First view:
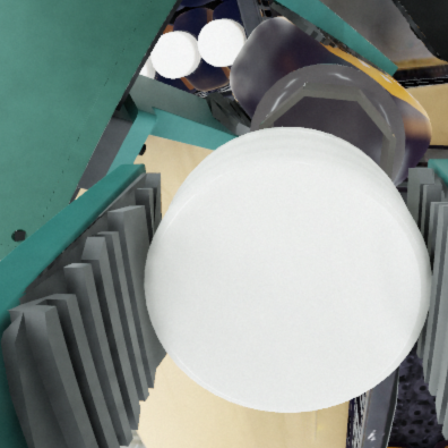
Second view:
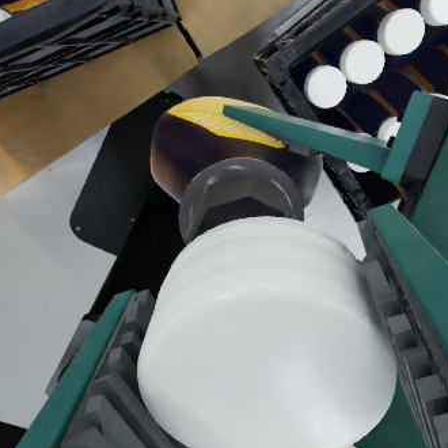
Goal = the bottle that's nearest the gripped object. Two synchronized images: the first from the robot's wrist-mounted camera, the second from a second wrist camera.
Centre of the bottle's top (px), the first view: (325, 160)
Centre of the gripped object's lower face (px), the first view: (287, 244)
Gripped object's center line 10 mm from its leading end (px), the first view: (287, 273)
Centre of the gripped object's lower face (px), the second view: (265, 306)
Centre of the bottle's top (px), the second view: (243, 246)
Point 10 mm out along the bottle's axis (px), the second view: (245, 265)
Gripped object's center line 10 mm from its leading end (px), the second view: (266, 347)
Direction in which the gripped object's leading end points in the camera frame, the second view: [0.02, -0.48, 0.88]
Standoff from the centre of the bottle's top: 34.8 mm
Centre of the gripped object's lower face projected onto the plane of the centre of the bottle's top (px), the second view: (252, 226)
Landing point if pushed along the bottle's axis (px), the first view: (305, 180)

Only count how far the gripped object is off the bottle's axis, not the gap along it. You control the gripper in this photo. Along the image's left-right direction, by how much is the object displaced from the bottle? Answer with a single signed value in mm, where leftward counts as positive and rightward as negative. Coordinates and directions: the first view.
+3.4 mm

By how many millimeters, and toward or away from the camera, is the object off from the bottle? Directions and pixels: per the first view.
5.5 mm away from the camera.

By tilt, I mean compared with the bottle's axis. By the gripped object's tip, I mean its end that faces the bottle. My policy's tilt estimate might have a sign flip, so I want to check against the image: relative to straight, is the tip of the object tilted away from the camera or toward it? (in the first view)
The tip is tilted away from the camera.

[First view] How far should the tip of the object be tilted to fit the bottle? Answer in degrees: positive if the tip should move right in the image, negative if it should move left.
+6.0°

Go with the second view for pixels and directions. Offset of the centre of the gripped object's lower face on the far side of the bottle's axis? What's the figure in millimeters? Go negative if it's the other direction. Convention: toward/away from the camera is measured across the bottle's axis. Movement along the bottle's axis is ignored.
-5.7

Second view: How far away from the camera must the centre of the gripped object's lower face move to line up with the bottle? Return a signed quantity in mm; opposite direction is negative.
5.7

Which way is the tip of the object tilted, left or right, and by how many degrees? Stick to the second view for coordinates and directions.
Right, 5.9 degrees

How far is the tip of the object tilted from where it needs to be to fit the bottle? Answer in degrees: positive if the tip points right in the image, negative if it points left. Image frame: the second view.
+5.9°
